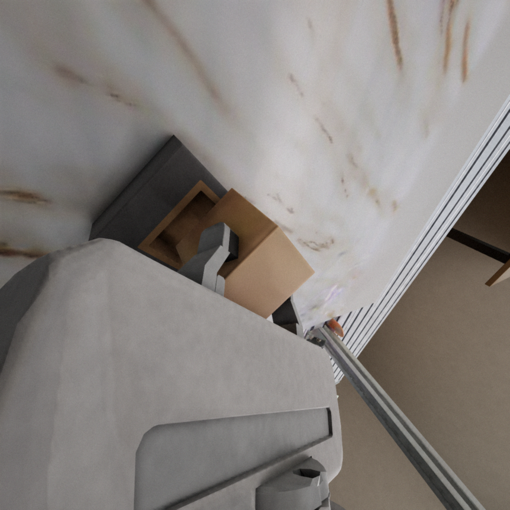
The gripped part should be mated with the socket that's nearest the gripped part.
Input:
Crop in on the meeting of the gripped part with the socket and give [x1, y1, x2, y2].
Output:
[120, 110, 350, 340]
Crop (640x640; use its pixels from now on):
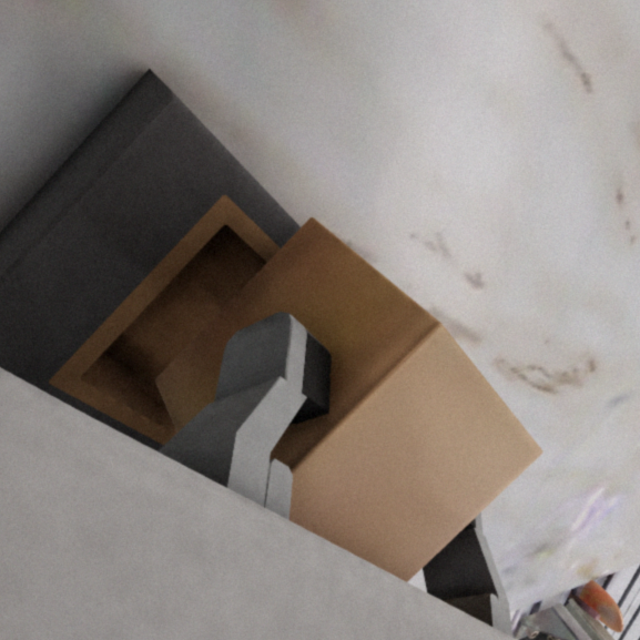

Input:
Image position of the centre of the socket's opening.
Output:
[229, 360]

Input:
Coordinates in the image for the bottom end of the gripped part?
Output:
[301, 359]

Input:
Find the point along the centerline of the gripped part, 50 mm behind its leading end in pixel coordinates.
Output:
[381, 462]

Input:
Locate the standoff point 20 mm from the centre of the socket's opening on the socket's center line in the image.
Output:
[246, 395]

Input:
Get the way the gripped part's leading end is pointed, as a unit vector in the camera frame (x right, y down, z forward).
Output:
[-0.46, -0.54, 0.70]

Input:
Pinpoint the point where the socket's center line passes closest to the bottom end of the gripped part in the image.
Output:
[247, 396]

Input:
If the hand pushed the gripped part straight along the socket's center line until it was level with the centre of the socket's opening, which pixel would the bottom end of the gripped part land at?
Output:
[279, 326]

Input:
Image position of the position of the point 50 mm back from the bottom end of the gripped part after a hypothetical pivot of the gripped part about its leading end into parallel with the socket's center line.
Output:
[374, 467]

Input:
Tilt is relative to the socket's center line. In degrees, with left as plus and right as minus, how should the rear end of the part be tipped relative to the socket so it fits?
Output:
+2°

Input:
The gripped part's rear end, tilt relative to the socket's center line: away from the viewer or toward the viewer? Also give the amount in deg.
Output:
0°

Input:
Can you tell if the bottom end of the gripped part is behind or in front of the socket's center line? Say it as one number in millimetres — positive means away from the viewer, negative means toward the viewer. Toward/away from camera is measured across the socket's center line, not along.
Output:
-2.0

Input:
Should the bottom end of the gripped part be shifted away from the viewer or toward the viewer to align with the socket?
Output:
away

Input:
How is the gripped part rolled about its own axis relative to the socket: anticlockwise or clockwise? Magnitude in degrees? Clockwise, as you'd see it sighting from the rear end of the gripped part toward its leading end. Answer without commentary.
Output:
clockwise, 1°

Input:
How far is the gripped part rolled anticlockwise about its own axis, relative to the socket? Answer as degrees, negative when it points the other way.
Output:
-1

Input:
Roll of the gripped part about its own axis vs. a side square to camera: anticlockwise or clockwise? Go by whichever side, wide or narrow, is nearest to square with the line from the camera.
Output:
anticlockwise
